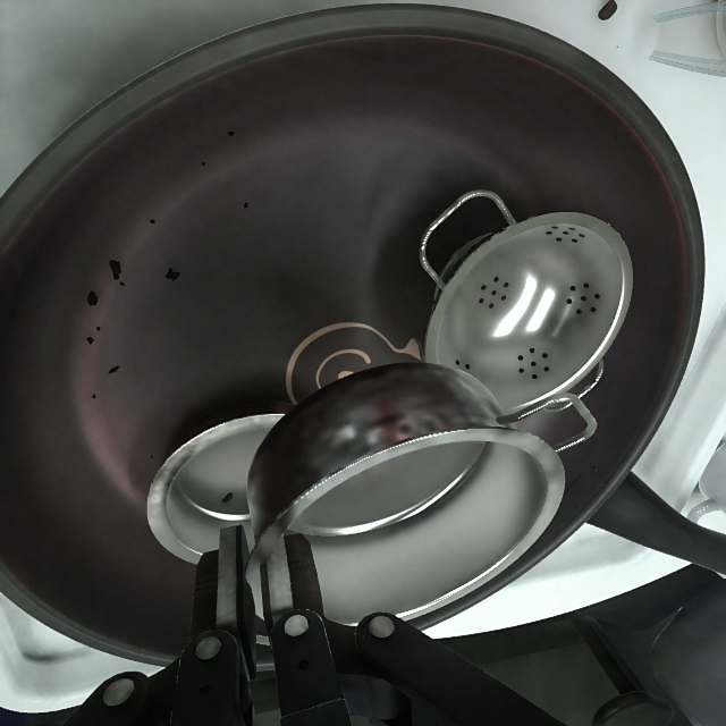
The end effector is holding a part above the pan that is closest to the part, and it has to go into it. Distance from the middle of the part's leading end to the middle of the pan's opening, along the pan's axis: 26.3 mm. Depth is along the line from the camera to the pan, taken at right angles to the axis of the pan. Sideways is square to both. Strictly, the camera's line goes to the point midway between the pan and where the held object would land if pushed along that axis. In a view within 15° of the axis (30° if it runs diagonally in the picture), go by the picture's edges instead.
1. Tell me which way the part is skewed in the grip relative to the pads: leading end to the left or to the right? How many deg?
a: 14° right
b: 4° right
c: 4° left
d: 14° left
c
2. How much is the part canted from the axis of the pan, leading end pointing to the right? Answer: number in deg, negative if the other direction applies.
3
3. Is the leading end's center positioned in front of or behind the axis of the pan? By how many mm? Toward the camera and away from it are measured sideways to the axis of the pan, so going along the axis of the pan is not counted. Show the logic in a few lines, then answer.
Leading end at x=375, y=455, pan at x=384, y=450
Gap along the axis ≈ 26.3 mm
Pushed straight in, it lands at x=353, y=410
Its miss has a component of 49.8 px toward the viewer
Scale that way ≈ 1.79 px/mm
Offset = 49.8 / 1.79 = 27.8 mm
So: 27.8 mm in front
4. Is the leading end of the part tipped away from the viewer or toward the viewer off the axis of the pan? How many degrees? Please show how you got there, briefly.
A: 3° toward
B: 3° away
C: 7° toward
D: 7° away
If it were straight, the part would be seen about 47° from end-on
It's seen about 54° from end-on
Its back end leans 54 - 47 = 7° away from the viewer, so its leading end points toward the viewer
So: C
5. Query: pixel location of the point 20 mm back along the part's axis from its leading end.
x=395, y=502
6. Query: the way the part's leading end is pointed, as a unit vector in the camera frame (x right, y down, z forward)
[-0.30, -0.63, 0.72]
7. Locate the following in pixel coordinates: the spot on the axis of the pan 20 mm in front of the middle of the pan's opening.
x=401, y=484
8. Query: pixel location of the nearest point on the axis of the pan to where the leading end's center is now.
x=408, y=496
